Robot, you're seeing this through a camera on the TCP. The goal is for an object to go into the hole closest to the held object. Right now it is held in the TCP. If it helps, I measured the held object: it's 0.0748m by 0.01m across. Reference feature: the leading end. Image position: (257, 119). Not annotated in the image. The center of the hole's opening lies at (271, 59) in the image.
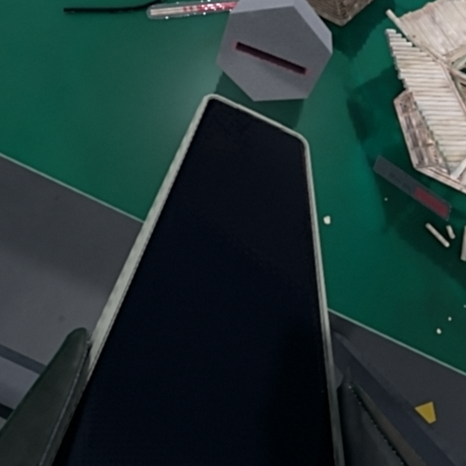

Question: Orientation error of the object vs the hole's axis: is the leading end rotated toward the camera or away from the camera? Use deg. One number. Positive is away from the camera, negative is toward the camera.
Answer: 6.6
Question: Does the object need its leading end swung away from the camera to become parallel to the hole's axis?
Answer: no
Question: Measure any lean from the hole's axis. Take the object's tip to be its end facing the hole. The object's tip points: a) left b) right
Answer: a
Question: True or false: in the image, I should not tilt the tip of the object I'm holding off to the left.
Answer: True
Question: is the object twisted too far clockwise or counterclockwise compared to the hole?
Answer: clockwise
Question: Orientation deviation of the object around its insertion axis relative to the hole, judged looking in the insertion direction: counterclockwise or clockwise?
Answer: clockwise
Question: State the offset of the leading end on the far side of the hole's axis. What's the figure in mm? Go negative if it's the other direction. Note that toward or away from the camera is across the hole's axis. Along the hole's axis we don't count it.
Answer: -16.6
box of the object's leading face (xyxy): [210, 94, 301, 142]
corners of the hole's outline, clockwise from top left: (237, 40), (308, 68), (304, 76), (234, 49)
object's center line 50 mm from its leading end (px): (248, 182)
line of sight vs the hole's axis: 32.0 deg
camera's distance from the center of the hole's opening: 27.7 cm
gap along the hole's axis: 102.9 mm
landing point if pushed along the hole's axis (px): (278, 46)
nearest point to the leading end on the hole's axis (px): (247, 134)
